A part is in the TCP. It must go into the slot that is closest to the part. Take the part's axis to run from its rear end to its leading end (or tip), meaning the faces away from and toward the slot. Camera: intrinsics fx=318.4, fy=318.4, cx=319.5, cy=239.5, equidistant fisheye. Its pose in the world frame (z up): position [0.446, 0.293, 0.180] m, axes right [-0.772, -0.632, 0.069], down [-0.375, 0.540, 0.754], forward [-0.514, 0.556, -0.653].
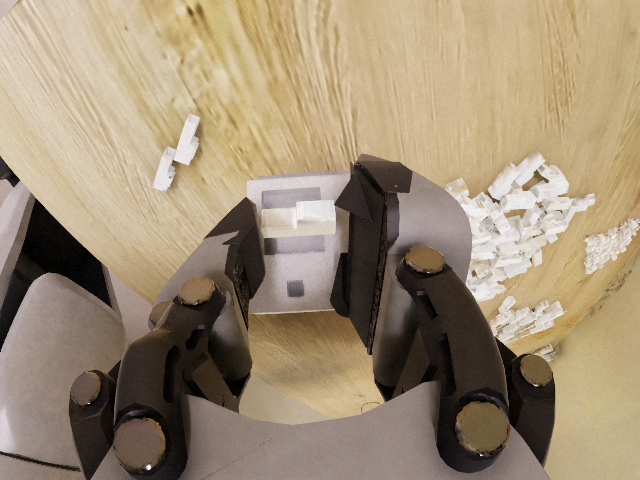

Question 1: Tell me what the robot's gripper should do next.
Swing the part's rear end 17 deg toward the bottom of the picture, pivoting on its leading end. Move the part 3.7 mm left and 0.8 mm toward the bottom of the picture. Then push it straight in.
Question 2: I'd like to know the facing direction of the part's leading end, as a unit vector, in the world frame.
[-0.64, 0.75, -0.17]
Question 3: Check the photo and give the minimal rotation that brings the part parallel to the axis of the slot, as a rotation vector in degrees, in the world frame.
[-13, -11, 0]
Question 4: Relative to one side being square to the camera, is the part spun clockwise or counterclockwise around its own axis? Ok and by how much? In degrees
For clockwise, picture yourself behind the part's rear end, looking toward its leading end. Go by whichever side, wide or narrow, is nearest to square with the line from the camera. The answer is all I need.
Clockwise, 4 deg
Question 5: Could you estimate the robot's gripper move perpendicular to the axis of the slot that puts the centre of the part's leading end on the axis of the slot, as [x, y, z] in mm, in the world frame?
[2.7, 2.6, 0.5]
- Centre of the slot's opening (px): (292,242)
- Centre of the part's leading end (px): (298,226)
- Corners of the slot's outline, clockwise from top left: (261,233), (323,229), (324,251), (262,255)
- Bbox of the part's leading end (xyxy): [263, 214, 335, 238]
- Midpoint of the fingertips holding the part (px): (298,218)
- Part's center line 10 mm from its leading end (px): (297,209)
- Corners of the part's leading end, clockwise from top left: (264,218), (333,214), (335,234), (263,238)
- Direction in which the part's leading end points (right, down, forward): [0.01, 0.51, 0.86]
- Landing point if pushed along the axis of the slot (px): (301,240)
